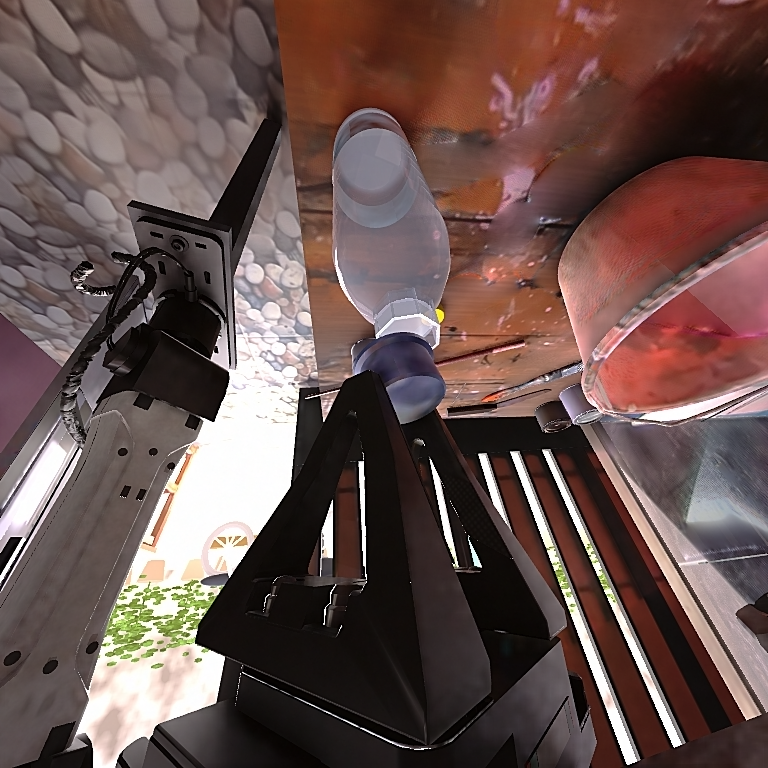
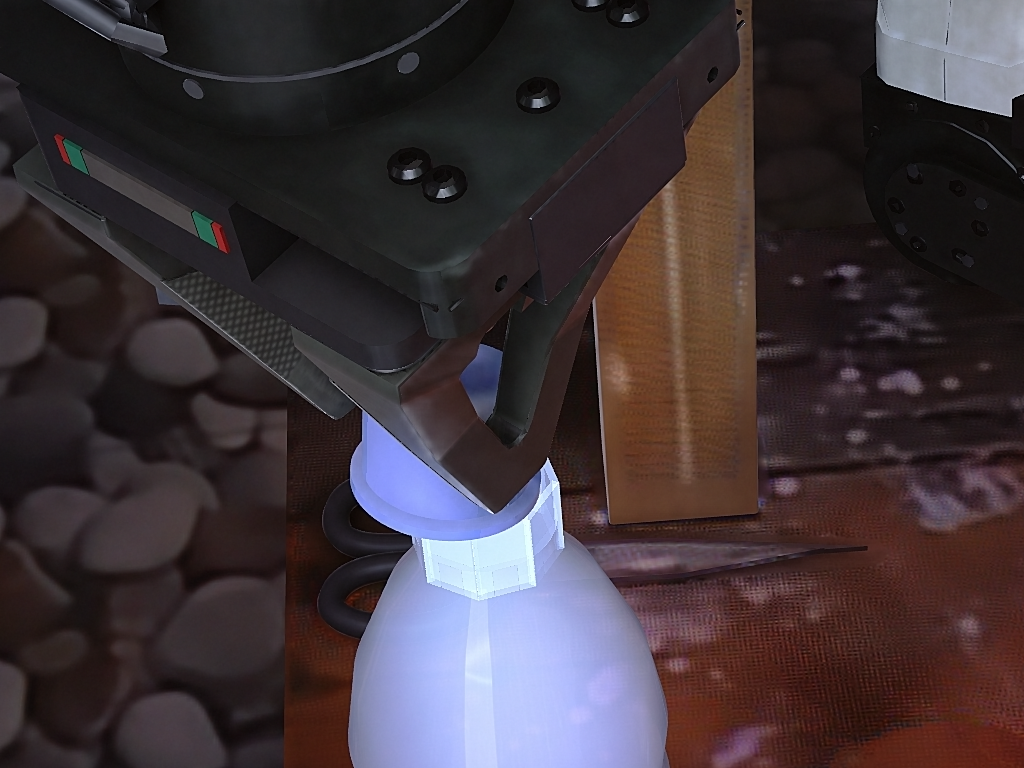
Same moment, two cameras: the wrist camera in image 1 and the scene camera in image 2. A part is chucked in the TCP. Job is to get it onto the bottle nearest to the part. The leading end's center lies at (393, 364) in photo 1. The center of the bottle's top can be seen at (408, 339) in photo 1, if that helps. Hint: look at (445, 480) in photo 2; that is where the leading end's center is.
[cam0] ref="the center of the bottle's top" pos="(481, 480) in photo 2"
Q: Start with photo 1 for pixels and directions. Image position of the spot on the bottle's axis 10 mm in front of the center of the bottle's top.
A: (412, 358)
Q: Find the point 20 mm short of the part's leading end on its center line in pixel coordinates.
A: (408, 402)
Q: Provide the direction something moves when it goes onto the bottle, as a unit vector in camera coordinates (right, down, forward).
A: [-0.10, -0.80, 0.60]
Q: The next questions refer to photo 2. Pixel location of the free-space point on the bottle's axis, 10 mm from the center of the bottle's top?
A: (476, 438)
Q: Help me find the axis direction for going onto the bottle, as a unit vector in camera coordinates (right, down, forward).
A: [0.07, 0.76, 0.65]
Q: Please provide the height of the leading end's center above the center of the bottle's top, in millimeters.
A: 7.1 mm
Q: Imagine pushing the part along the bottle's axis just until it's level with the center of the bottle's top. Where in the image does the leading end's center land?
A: (448, 509)
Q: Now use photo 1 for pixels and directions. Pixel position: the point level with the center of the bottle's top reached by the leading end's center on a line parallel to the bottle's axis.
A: (391, 351)
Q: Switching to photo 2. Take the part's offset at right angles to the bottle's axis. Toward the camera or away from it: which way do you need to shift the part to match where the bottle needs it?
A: Away
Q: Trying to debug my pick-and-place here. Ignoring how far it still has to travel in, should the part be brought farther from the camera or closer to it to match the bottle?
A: Farther
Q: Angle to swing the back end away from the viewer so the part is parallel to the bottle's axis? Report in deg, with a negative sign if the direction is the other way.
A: -4
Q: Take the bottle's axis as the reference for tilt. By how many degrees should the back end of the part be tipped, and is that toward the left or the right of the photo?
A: 9°, toward the left.
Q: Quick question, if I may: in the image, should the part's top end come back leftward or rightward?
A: It should come back 9° leftward.
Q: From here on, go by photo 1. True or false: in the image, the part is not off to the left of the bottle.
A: False
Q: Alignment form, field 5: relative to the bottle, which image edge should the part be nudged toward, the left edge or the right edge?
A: Right edge
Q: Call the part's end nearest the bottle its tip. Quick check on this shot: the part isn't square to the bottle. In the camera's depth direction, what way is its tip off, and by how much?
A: Away from the camera, 2°
